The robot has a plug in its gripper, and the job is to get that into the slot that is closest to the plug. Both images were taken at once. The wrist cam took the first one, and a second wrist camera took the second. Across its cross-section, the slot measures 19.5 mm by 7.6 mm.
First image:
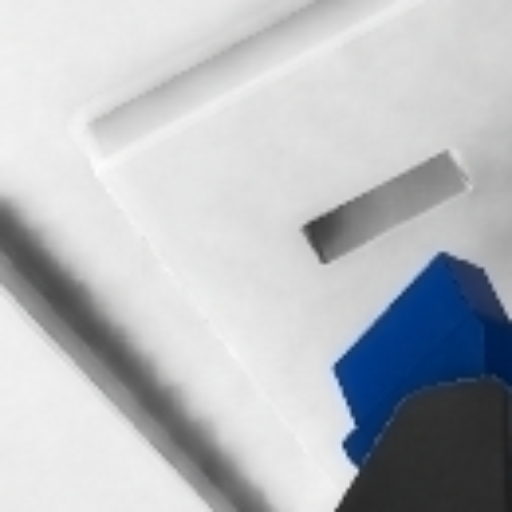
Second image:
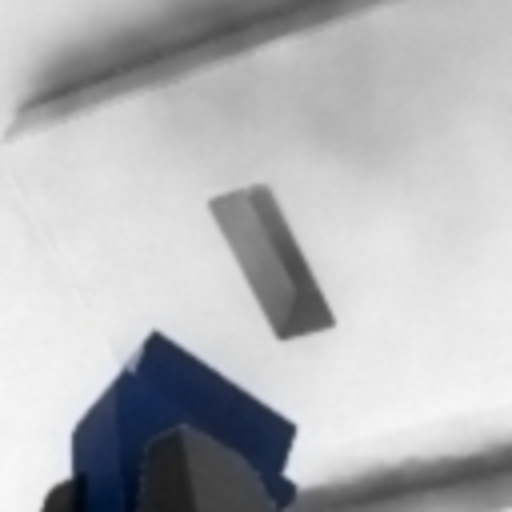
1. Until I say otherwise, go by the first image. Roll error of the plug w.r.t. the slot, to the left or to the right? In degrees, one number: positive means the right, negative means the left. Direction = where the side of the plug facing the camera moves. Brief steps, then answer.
Across its leading end, its midline runs from [353, 374] to [462, 259]
Matched to the slot, that would run from [328, 357] to [485, 280]
So it's rolled about 30° to the left
Answer: -30
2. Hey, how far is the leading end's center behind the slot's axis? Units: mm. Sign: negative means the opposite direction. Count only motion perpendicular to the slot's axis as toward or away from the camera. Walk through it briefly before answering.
The first image: leading end at [406, 318], slot at [388, 208]
The second image: leading end at [210, 396], slot at [272, 264]
Let g be the gap along the axis, d the offset away from the first image's camera, and s the offset to the right in the first image
s ≈ -3.5 mm
In the first image it looks 11.1 mm out along the axis: 0.72 g + 0.69 d + 0.01 s = 11.1
In the second image it looks 15.1 mm out along the axis: 0.57 g - 0.57 d - 0.59 s = 15.1
Solving: g = 19.1 mm, d = -3.8 mm
Answer: -3.8
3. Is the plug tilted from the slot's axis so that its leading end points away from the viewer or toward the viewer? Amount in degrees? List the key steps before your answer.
If it were straight, the plug would be seen about 51° from end-on
It's seen about 52° from end-on
Its rear end leans 52 - 51 = 1° away from the viewer, so its leading end points toward the viewer
Answer: Toward, 1 degree
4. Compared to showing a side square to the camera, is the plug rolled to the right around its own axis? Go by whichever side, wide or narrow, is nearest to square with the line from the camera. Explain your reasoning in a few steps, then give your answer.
Across its leading end, its midline runs from [353, 374] to [462, 259]
Square to the camera, that would run from [327, 355] to [486, 282]
So it's rolled about 33° to the left
Answer: No
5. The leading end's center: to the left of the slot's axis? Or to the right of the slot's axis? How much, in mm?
Left, 3.5 mm
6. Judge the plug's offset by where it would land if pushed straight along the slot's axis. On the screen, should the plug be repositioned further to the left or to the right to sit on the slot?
It should be repositioned further to the right.
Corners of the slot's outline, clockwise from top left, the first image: [300, 227], [454, 146], [472, 189], [324, 266]
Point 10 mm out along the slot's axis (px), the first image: [417, 267]
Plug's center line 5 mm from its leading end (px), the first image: [422, 353]
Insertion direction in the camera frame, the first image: [-0.33, -0.75, 0.58]
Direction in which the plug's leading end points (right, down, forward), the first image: [-0.32, -0.76, 0.56]
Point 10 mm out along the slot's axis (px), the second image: [250, 312]
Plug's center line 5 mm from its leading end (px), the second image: [198, 426]
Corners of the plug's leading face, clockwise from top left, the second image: [154, 328], [298, 427], [264, 461], [122, 365]
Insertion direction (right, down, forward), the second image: [0.29, -0.53, 0.80]
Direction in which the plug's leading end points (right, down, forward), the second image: [0.26, -0.54, 0.80]
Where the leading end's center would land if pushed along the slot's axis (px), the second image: [254, 297]
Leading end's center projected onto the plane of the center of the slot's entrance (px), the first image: [349, 200]
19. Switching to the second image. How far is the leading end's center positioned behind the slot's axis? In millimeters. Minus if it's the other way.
5.3
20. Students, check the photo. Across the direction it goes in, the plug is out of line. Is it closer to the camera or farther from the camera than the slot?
Farther
